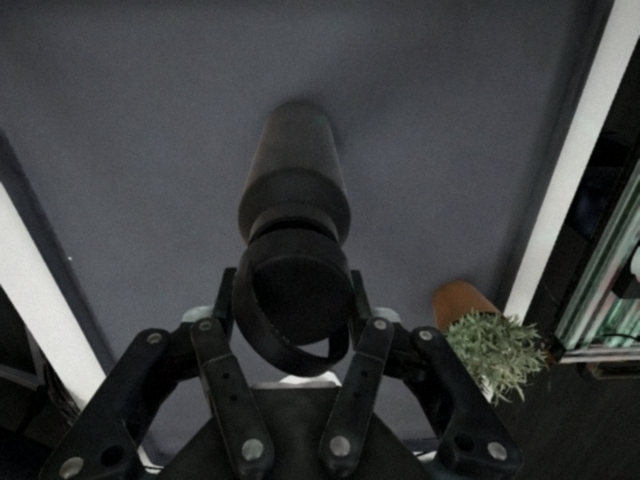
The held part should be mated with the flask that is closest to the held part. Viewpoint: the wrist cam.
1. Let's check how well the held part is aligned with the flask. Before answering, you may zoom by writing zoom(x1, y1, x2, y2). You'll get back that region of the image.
zoom(160, 150, 430, 420)
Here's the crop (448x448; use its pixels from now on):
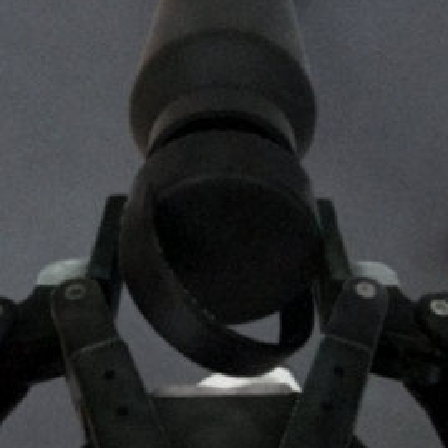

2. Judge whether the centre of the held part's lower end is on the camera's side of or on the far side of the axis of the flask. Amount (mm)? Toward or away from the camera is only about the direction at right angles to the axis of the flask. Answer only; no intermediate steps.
3.5 mm to the far side

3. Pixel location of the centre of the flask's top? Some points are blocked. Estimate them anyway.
[222, 176]

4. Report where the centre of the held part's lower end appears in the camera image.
[222, 208]

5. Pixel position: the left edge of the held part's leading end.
[128, 208]

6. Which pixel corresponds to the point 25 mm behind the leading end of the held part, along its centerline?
[222, 263]

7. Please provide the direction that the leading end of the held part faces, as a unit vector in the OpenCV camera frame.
[-0.06, -0.54, 0.84]

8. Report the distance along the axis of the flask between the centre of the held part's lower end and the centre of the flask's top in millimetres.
13.3 mm

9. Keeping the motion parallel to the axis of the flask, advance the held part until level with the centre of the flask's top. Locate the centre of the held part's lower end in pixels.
[223, 184]
